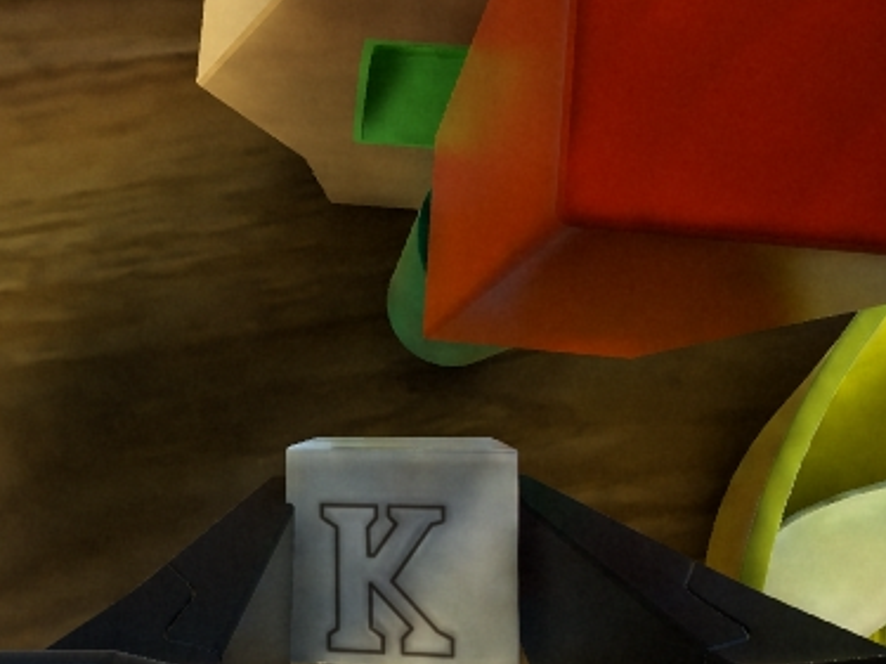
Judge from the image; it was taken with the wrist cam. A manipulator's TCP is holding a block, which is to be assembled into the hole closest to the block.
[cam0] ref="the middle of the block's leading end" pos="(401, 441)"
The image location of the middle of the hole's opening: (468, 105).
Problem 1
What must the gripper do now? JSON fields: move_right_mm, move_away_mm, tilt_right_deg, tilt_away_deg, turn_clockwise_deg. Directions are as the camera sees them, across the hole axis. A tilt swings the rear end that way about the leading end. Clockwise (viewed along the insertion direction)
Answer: {"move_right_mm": 6.1, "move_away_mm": -0.4, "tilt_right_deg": -5, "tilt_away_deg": -3, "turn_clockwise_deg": 7}
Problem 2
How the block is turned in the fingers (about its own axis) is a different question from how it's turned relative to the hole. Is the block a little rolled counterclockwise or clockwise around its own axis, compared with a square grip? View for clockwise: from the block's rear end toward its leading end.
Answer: counterclockwise
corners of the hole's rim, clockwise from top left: (370, 43), (613, 60), (542, 153), (359, 140)
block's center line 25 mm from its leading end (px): (402, 610)
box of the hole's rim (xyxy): [359, 43, 613, 153]
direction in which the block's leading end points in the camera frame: [0.00, -1.00, 0.02]
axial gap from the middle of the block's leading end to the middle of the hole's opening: 51.3 mm
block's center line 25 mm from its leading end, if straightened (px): (388, 611)
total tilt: 5.5 degrees
